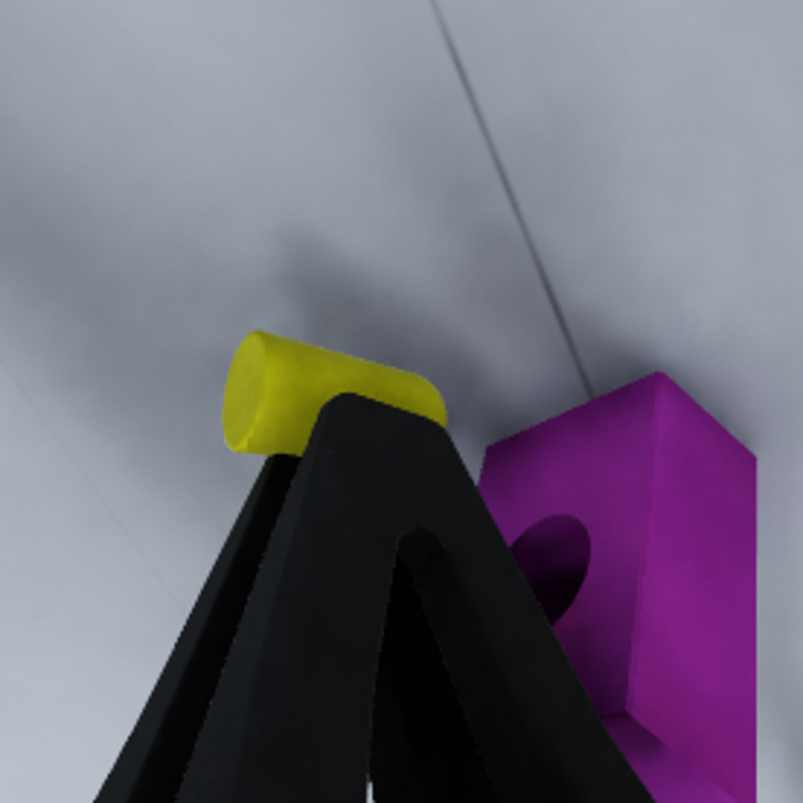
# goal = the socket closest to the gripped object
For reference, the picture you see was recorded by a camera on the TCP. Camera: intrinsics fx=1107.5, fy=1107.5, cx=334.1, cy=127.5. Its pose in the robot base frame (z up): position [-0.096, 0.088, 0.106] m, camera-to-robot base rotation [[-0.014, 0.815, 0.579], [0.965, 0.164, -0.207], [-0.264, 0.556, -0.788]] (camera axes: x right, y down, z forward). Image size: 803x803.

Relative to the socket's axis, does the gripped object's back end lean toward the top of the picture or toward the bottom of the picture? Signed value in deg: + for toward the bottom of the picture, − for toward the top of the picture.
26
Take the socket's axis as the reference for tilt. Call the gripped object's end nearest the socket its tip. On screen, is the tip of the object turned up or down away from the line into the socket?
up
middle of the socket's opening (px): [537, 575]
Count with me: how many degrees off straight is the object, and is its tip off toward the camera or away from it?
6 degrees, away from the camera.
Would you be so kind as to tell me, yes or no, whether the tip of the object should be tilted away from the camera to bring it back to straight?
No
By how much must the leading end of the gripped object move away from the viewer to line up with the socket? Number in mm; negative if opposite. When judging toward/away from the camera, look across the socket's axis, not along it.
-1
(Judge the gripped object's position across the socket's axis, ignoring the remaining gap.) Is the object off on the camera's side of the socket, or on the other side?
the other side
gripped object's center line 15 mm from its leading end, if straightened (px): [346, 346]
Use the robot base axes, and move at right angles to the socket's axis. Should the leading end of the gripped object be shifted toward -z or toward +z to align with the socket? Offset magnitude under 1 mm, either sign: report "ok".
+z
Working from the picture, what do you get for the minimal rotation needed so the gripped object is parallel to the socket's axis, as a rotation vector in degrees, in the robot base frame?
[17, -15, -14]
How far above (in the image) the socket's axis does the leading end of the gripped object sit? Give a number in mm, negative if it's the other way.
6
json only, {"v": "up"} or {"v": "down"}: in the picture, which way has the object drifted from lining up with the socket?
{"v": "up"}
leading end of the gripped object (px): [440, 425]
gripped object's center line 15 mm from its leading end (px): [322, 404]
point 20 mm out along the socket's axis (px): [417, 476]
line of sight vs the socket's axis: 56°
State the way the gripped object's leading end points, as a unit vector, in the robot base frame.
[0.40, 0.84, -0.38]
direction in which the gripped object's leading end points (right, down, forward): [0.90, 0.25, 0.36]
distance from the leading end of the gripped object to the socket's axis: 6 mm
